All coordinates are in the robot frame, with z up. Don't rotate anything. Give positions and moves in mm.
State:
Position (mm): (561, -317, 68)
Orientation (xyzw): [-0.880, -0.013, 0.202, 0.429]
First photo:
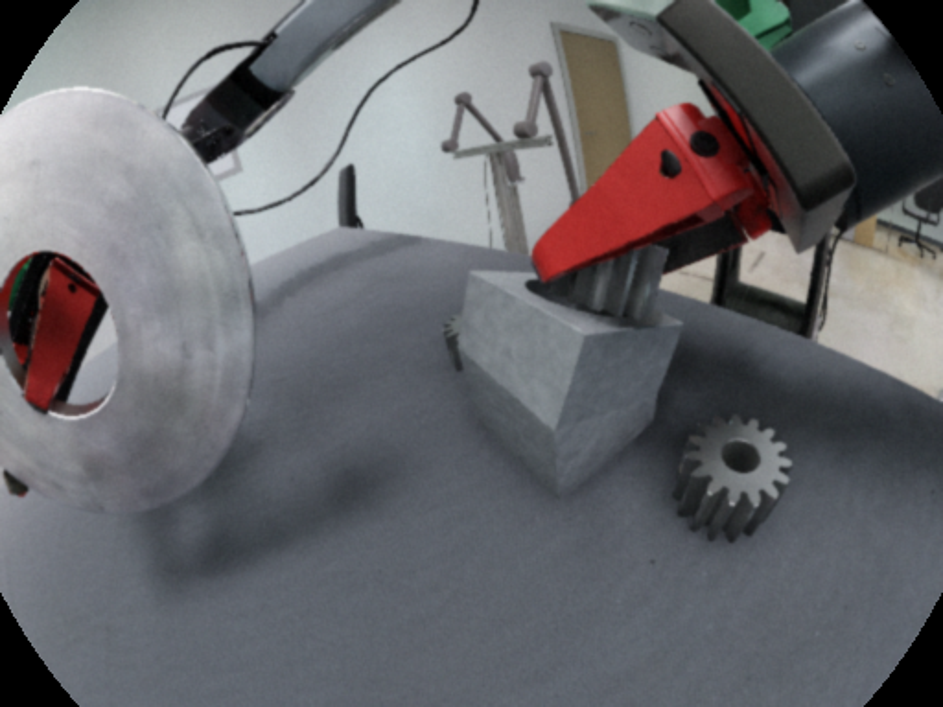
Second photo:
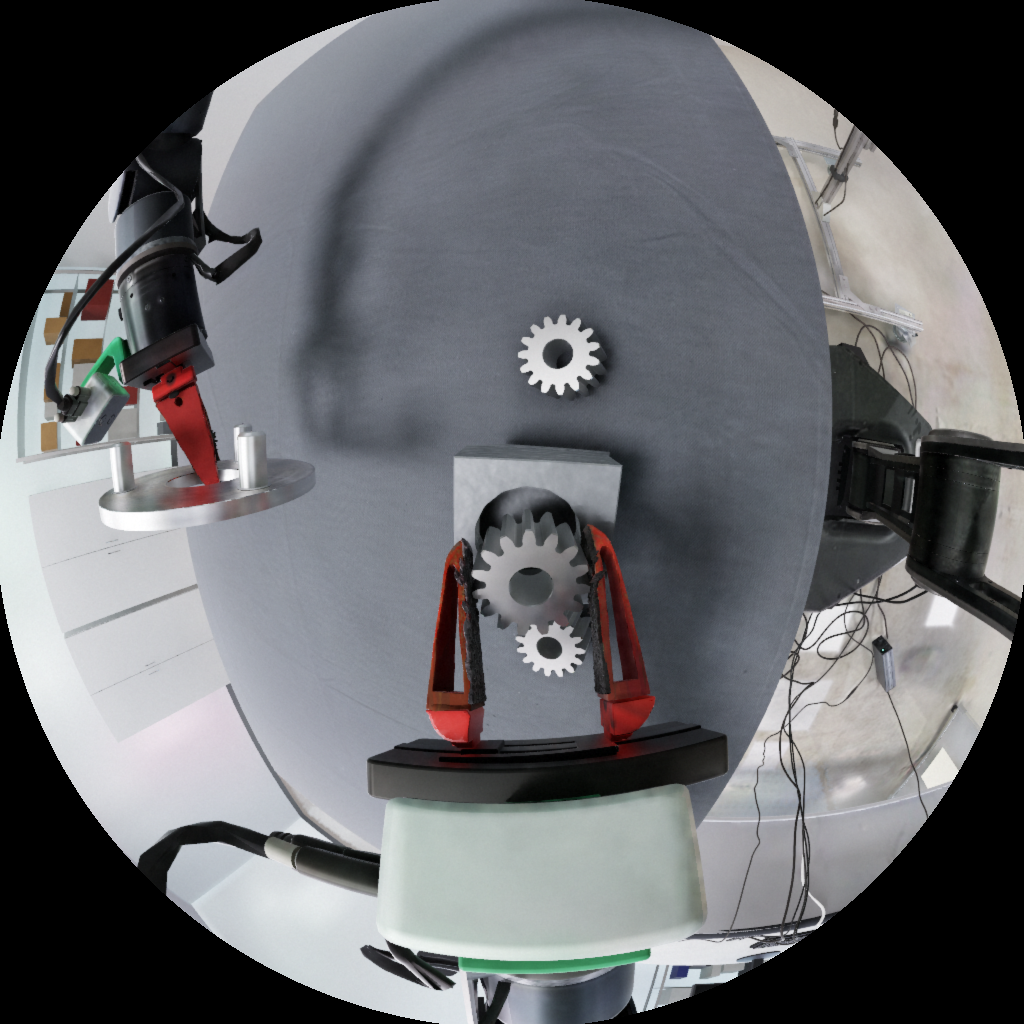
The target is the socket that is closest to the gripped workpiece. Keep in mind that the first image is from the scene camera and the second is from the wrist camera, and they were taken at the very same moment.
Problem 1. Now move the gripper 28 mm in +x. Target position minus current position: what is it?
(28, 0, 0)

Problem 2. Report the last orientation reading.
[-0.880, -0.013, 0.202, 0.429]
